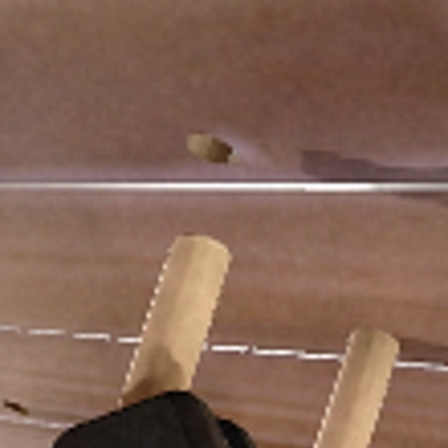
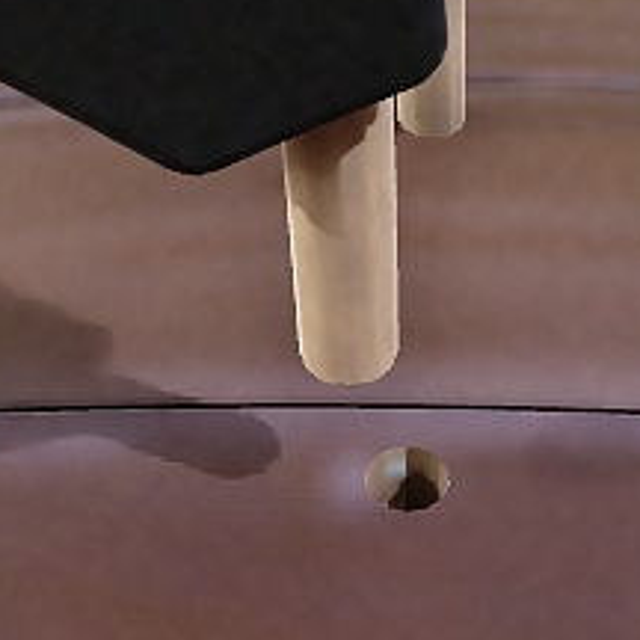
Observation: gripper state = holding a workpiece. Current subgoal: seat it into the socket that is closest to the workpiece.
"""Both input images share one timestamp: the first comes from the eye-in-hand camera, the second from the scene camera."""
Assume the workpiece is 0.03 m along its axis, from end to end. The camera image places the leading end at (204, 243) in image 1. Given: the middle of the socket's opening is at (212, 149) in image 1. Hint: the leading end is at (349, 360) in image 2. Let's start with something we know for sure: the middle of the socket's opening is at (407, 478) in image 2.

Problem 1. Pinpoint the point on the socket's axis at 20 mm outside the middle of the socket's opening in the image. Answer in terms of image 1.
(141, 331)
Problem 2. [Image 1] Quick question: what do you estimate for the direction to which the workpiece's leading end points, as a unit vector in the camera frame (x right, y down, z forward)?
[0.31, -0.90, 0.32]
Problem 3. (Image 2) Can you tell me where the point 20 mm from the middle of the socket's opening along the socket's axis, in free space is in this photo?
(405, 233)
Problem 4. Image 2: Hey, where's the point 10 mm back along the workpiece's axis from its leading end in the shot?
(342, 218)
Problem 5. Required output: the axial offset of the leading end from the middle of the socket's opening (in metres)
0.010 m
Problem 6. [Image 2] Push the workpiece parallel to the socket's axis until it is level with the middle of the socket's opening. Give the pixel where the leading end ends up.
(355, 476)
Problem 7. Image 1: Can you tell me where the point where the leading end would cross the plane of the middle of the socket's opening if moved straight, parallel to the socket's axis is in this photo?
(239, 149)
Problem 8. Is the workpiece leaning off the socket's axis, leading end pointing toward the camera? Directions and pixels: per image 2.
yes
